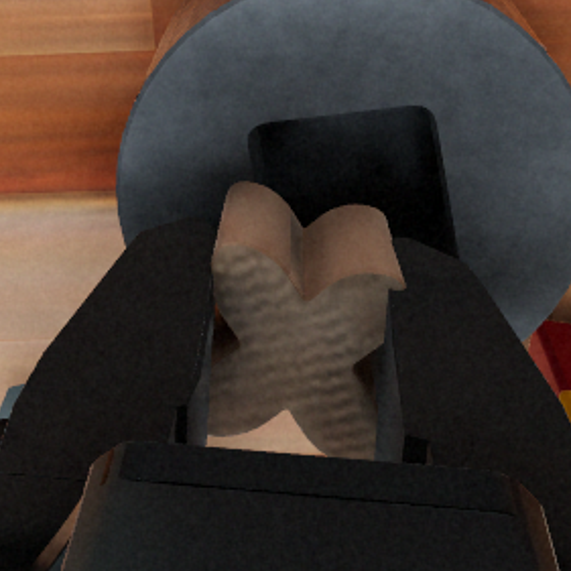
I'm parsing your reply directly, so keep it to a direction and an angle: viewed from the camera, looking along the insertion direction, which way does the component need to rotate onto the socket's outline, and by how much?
counterclockwise 19°

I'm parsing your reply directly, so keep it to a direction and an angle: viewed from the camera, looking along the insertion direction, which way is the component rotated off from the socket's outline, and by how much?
clockwise 19°

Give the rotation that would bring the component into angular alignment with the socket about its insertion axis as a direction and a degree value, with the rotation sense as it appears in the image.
anticlockwise 19 deg

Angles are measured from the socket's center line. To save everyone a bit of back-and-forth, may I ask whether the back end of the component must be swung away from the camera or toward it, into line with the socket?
Away

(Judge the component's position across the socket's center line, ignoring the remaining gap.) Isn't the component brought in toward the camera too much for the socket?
No

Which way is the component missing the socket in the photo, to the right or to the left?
It's missing it to the left.

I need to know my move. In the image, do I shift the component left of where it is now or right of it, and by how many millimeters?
Right of it, 9.2 mm

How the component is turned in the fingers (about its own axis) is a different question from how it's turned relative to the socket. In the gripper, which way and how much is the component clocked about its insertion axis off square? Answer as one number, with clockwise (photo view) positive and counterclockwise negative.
5°

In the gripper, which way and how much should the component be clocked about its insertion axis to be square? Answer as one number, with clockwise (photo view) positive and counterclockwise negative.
-5°
